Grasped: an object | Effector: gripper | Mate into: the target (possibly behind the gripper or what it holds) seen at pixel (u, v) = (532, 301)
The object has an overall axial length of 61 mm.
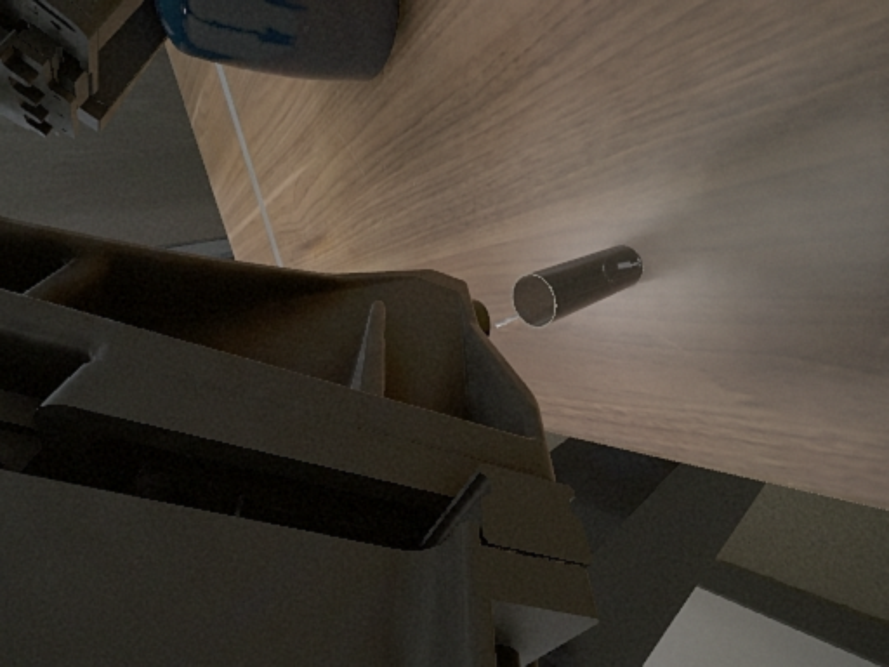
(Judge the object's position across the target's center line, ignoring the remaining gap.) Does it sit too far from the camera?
Yes.
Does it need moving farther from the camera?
No.
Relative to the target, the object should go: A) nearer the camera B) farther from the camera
A
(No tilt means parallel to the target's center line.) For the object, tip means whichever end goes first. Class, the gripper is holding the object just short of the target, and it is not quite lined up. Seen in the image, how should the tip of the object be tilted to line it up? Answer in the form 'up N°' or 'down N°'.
up 14°
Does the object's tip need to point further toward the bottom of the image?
No
